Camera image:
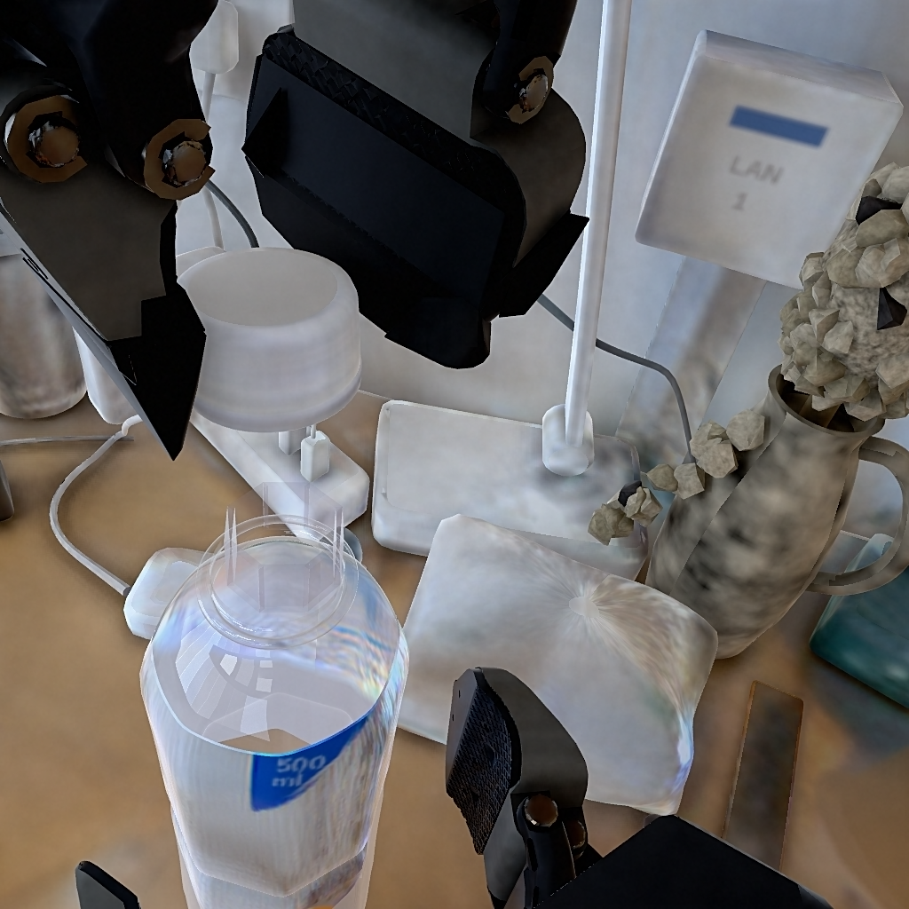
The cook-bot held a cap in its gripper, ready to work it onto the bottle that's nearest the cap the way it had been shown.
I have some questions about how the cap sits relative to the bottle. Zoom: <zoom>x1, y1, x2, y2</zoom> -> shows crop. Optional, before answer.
<zoom>50, 180, 520, 650</zoom>
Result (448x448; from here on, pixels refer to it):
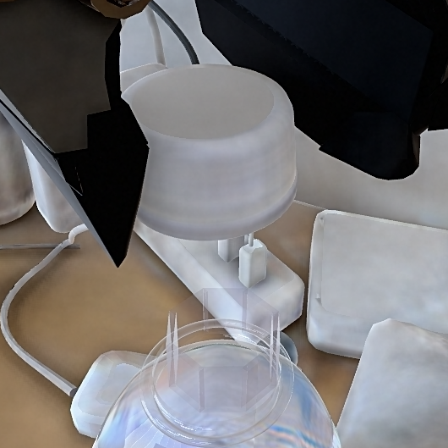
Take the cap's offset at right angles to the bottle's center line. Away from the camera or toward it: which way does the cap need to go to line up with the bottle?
toward
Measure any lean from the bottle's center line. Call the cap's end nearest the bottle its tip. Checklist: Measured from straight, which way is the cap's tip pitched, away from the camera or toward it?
The tip is pitched 3° toward the camera.
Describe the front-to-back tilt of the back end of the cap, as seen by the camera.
Leaning away from the camera
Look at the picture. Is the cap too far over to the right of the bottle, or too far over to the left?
left
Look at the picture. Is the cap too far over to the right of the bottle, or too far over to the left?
left
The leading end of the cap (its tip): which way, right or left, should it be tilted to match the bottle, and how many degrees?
Left, 4°
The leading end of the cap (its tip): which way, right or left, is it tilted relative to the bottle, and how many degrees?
Right, 4°
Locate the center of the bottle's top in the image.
[224, 327]
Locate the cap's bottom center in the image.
[212, 187]
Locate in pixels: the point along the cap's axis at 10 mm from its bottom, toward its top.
[207, 139]
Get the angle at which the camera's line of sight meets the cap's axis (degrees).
54
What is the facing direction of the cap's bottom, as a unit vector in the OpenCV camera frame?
[-0.07, 0.75, 0.66]
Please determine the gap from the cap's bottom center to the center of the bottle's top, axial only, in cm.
3.53
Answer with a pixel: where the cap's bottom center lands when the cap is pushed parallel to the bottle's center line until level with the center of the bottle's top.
[213, 319]
